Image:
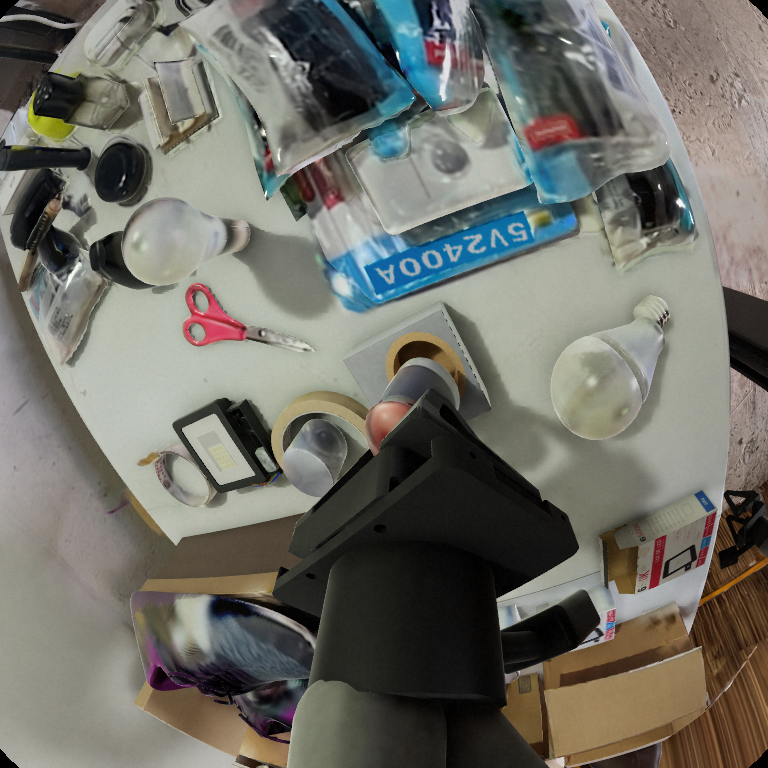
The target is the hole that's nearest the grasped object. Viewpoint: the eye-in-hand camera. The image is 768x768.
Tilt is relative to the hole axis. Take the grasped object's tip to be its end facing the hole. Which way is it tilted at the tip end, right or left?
right
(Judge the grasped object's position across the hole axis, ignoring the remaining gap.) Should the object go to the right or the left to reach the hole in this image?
The left
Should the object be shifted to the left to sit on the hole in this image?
Yes
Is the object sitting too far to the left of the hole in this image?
No
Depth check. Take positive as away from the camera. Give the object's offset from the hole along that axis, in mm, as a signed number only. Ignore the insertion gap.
+6.7
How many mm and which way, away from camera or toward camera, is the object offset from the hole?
6.7 mm away from the camera.
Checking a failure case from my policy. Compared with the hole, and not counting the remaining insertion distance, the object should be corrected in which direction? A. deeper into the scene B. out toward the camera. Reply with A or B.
B
